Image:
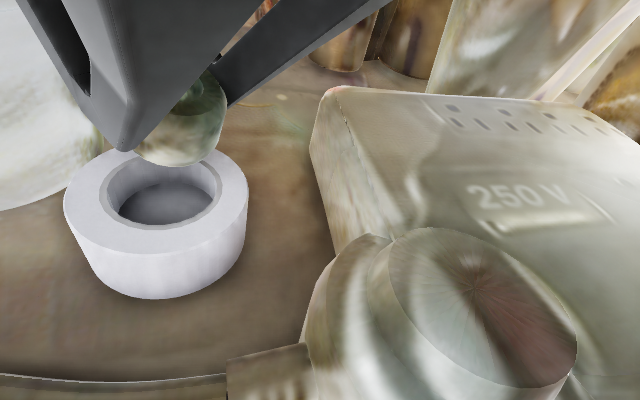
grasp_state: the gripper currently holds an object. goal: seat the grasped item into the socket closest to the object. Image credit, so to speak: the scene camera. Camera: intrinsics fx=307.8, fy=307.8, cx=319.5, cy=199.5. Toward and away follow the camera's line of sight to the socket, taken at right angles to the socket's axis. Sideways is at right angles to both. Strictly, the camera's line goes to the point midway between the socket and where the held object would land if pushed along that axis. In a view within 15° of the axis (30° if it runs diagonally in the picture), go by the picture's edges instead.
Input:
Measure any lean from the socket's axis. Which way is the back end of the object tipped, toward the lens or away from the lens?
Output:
Toward the lens

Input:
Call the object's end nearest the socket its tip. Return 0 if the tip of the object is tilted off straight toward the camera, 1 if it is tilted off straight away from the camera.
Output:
1

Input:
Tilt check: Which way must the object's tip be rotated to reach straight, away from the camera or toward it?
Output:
The tip must be rotated 14° toward the camera.

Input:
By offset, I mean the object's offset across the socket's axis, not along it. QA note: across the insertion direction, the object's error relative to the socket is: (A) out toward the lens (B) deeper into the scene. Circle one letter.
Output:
B

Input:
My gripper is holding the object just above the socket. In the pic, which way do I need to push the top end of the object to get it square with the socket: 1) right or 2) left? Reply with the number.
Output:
2

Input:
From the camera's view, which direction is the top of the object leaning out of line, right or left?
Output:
Right

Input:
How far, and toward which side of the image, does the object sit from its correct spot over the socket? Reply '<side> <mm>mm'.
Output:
right 3mm

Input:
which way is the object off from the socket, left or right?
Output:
right

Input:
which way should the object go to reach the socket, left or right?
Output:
left
